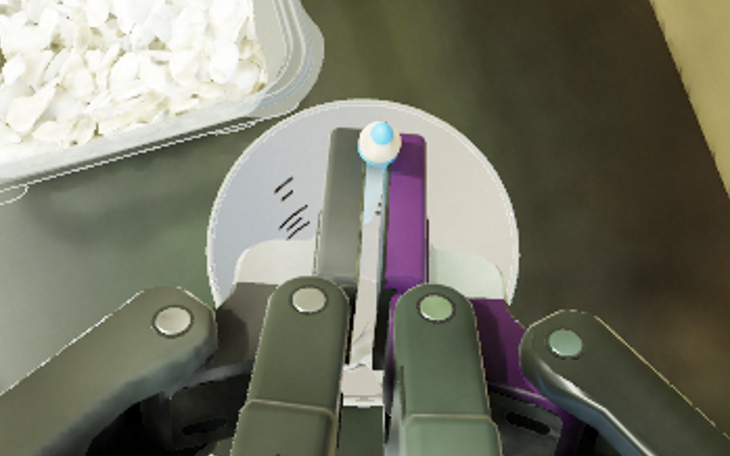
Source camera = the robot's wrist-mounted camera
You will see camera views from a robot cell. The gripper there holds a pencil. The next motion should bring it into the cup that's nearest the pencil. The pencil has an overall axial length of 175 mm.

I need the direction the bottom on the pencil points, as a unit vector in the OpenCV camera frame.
[-0.06, 0.16, 0.98]

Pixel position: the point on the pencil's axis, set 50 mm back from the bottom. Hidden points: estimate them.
[365, 199]

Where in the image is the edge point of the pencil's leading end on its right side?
[373, 214]

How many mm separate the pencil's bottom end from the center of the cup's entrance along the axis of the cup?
Hard to tell when looking along the axis: probably 0 to 31 mm. A look from the side would settle it.

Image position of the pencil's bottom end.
[362, 213]

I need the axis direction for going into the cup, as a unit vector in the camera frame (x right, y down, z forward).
[-0.07, 0.36, 0.93]

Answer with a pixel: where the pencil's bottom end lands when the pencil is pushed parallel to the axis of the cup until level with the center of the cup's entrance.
[362, 214]

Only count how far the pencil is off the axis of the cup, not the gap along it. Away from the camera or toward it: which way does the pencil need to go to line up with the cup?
toward

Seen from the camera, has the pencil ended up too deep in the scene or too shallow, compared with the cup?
Too deep

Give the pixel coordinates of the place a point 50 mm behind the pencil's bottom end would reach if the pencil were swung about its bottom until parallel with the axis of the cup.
[368, 163]

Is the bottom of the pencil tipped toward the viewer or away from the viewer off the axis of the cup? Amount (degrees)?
Away, 12°

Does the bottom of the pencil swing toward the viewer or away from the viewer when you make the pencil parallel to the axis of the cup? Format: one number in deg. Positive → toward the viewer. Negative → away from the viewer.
12

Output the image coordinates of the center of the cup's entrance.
[364, 243]

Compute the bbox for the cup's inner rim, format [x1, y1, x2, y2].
[215, 105, 512, 397]
